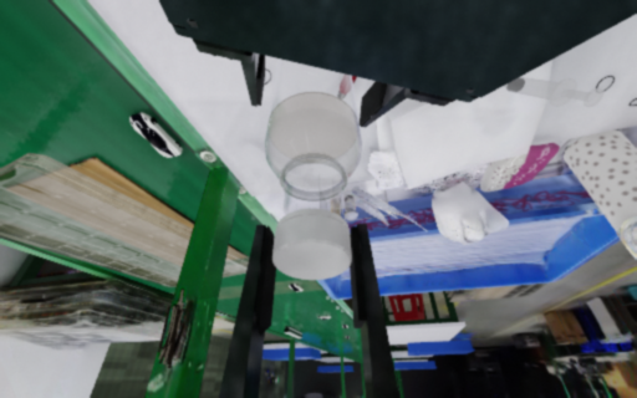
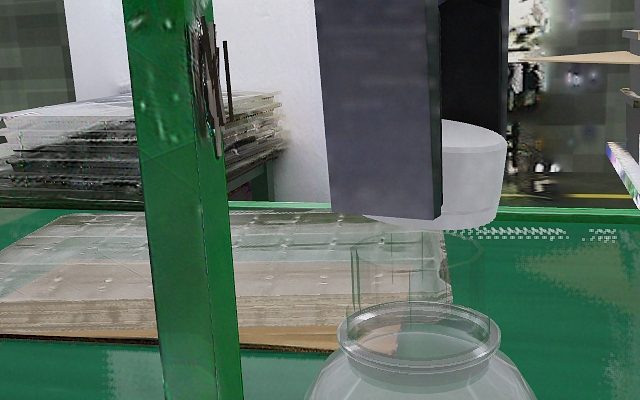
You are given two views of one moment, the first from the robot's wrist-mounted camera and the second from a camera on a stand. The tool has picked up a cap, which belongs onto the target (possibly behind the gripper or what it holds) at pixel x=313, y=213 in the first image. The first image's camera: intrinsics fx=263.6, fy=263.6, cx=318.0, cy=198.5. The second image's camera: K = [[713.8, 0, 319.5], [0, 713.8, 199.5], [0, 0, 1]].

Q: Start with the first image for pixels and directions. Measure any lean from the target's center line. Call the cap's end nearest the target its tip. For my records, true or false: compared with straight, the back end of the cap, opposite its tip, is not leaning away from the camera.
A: True
